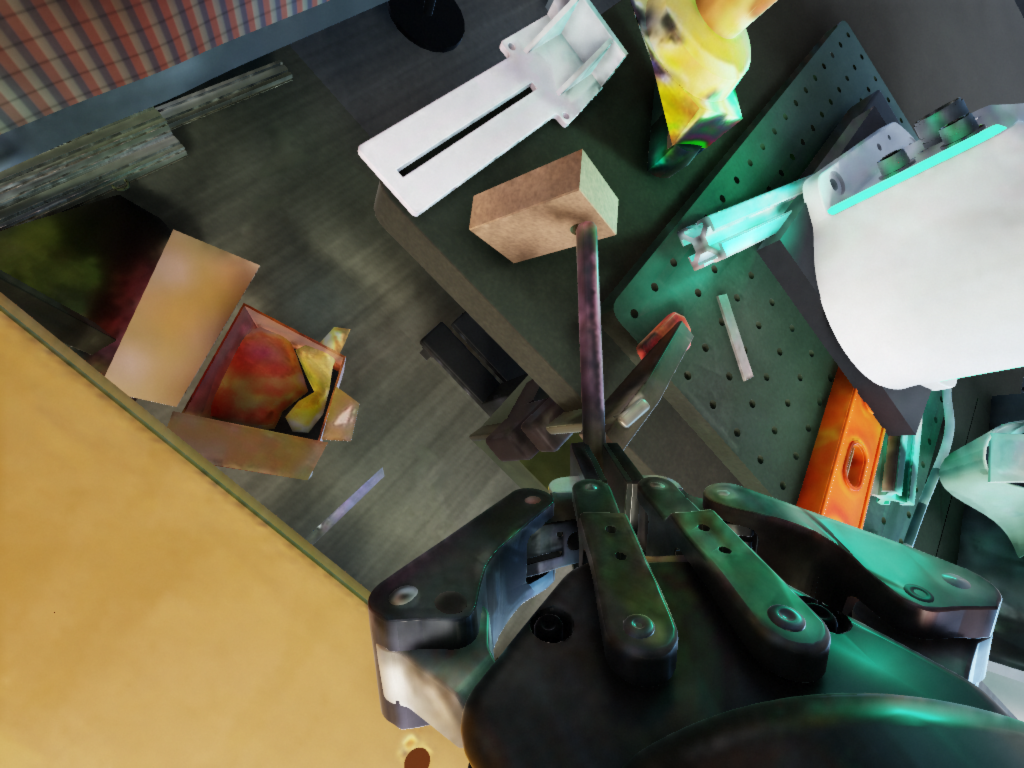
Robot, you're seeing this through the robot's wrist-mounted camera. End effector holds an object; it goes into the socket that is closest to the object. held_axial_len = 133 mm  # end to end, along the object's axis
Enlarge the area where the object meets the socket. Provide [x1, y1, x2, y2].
[520, 160, 640, 280]
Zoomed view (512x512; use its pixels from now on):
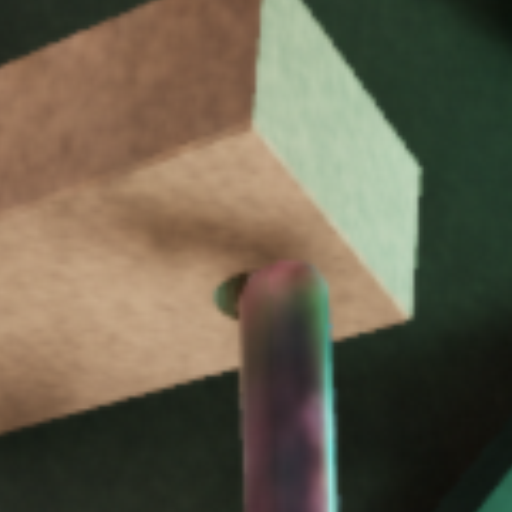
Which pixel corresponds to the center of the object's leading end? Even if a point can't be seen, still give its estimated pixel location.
(283, 276)
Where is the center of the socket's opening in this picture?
(262, 297)
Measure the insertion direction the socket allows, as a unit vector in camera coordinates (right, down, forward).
[0.10, -0.97, 0.21]
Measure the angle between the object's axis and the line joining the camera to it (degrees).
62°
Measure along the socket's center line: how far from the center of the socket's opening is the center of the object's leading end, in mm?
3 mm
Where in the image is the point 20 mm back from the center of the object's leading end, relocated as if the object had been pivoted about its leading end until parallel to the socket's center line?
(270, 454)
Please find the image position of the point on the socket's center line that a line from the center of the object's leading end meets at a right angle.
(260, 325)
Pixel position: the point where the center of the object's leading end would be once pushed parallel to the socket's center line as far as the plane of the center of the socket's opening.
(285, 248)
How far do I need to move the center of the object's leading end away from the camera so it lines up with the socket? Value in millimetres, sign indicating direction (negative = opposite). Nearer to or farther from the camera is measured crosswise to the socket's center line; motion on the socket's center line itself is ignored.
9
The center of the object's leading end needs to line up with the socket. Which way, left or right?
left
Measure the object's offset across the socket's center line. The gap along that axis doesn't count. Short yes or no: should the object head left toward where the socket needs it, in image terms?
Yes
